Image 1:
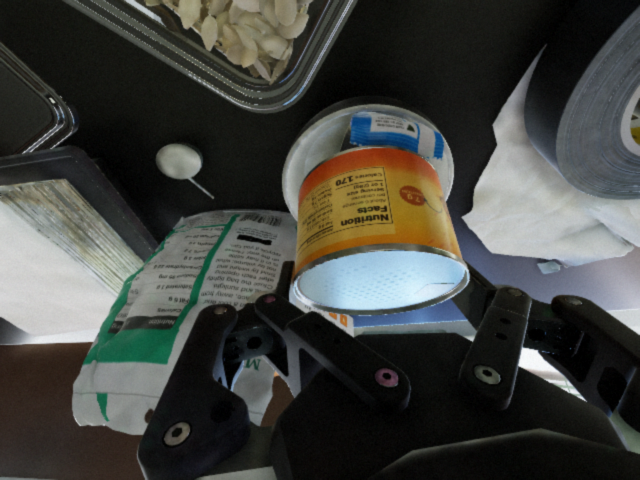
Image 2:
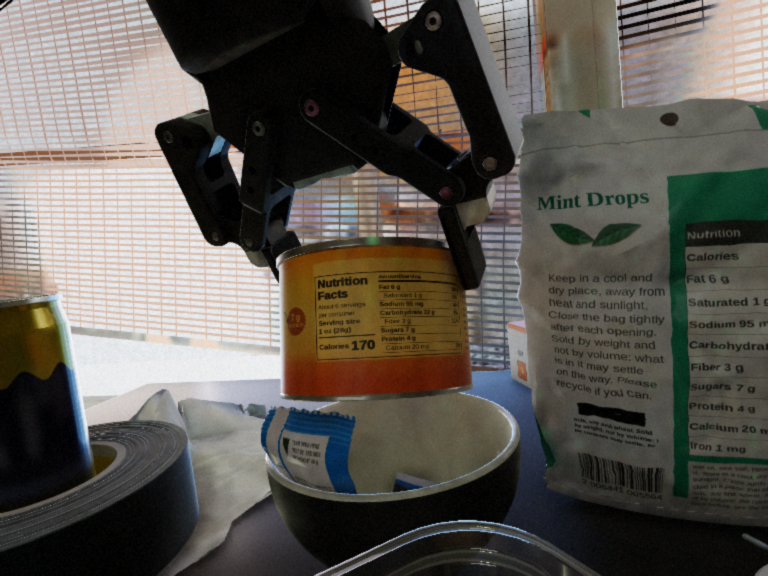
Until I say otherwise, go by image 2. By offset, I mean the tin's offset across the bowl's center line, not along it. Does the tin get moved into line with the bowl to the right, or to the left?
right

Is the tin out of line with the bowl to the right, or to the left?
left

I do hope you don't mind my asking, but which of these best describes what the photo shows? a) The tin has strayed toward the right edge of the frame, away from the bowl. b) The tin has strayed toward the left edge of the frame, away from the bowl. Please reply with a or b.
b

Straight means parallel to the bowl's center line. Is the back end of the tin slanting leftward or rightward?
It slants rightward.

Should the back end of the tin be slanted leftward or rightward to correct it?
It should be slanted leftward.

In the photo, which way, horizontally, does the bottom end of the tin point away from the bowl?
Left

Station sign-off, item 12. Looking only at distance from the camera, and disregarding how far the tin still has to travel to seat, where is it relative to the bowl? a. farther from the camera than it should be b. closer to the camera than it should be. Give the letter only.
b

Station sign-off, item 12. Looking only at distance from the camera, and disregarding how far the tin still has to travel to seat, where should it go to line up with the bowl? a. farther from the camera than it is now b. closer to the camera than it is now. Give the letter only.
a

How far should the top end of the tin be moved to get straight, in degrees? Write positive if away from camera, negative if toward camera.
-13°

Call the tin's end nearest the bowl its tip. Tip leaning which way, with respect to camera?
Toward the camera.
